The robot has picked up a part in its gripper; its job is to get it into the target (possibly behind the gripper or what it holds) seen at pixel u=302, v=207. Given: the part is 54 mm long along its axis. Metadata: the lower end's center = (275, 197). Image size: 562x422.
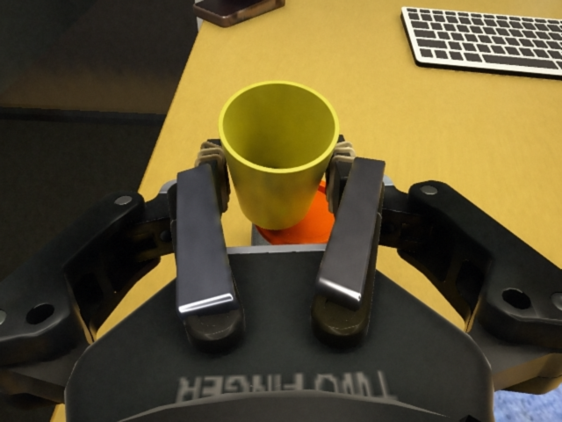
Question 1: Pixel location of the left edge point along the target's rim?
(264, 203)
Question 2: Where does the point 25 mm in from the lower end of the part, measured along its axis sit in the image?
(276, 168)
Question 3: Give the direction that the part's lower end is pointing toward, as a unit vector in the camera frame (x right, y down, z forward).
[-0.04, 0.49, 0.87]
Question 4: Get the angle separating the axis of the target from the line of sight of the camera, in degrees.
43
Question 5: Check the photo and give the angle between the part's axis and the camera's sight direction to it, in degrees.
31
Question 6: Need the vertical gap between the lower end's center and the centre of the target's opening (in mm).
8
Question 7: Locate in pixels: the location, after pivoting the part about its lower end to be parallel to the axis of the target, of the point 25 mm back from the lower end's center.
(277, 158)
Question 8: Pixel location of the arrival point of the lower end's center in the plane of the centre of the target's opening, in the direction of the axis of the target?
(274, 208)
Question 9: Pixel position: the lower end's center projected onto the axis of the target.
(304, 196)
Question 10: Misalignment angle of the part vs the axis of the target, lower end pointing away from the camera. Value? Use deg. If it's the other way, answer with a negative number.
13
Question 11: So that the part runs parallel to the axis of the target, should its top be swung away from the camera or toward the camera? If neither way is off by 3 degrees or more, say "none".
away
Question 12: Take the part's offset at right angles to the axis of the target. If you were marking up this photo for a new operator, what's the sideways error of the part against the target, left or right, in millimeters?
Left, 15 mm
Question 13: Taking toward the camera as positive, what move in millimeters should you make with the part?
-3 mm
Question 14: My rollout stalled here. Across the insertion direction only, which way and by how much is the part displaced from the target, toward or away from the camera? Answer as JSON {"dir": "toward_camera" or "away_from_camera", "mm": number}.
{"dir": "toward_camera", "mm": 3}
